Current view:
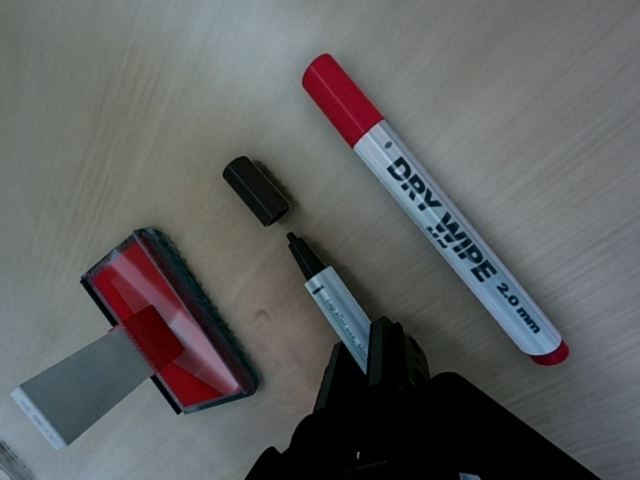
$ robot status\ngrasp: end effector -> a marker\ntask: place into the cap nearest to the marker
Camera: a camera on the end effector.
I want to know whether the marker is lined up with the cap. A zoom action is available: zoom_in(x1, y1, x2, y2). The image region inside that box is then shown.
zoom_in(240, 190, 340, 290)
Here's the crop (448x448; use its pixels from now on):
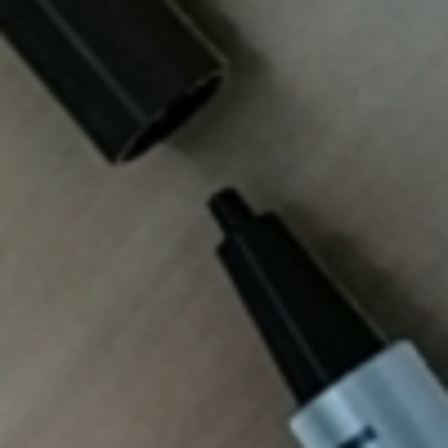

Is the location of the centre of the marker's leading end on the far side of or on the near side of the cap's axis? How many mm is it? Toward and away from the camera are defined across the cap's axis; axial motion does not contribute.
Can't tell exactly from this view: somewhere between 7.0 mm to the near side and 6.0 mm to the far side. I'd look again from closer, or from another side.

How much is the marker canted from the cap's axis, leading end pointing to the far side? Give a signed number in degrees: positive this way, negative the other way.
11.5

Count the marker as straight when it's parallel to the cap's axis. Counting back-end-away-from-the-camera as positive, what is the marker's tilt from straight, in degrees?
-11.5 degrees

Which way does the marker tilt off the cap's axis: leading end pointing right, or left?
right

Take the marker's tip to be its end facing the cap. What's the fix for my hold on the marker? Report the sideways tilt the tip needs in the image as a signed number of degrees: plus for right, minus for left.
-6.3°
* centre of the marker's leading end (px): x=219, y=195
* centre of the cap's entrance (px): x=173, y=118
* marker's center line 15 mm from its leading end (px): x=296, y=305
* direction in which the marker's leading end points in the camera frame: [-0.57, -0.80, 0.18]
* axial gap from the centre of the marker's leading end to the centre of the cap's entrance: 9.3 mm
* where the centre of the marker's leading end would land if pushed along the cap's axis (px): x=163, y=131
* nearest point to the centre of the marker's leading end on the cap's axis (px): x=230, y=183
